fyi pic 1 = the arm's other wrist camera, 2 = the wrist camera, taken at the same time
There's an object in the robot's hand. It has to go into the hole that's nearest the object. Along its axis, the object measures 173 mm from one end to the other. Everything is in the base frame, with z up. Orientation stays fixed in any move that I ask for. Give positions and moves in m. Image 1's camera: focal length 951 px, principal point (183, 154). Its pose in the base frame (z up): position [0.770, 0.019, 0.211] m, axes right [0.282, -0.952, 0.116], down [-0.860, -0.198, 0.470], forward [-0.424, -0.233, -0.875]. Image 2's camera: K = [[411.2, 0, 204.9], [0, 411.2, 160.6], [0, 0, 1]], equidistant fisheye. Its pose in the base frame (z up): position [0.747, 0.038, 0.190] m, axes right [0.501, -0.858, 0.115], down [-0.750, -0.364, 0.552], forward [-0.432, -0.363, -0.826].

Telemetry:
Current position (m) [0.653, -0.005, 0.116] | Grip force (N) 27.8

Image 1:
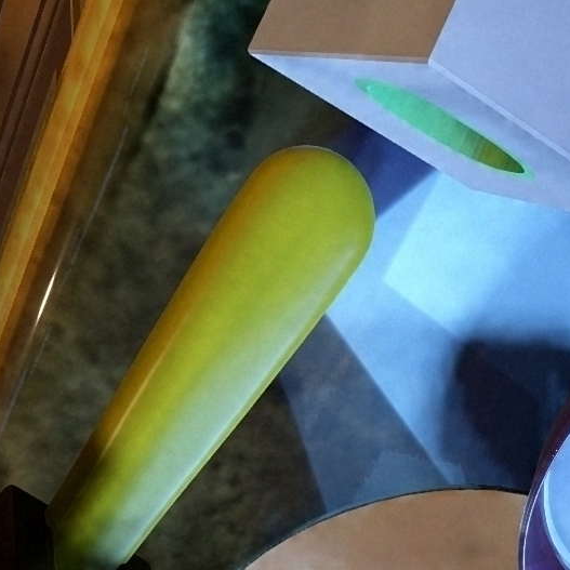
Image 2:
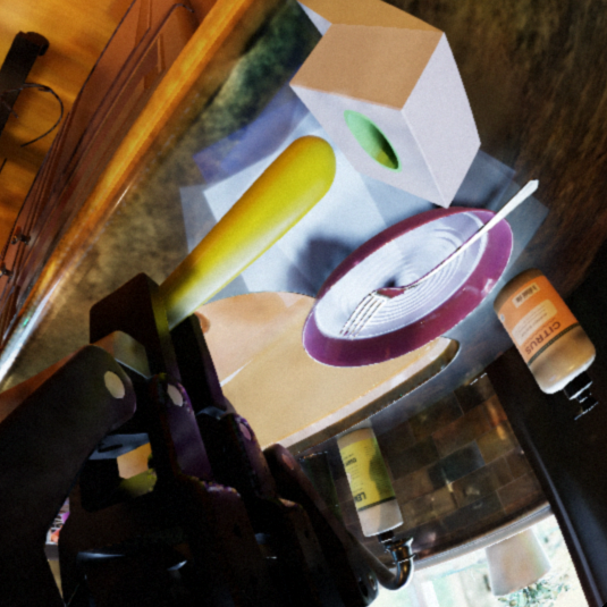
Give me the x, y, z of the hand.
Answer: [0.653, -0.005, 0.116]
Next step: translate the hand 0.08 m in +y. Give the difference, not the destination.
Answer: [0.000, 0.080, 0.000]
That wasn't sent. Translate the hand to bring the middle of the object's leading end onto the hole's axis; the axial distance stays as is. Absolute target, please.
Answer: [0.653, -0.015, 0.121]
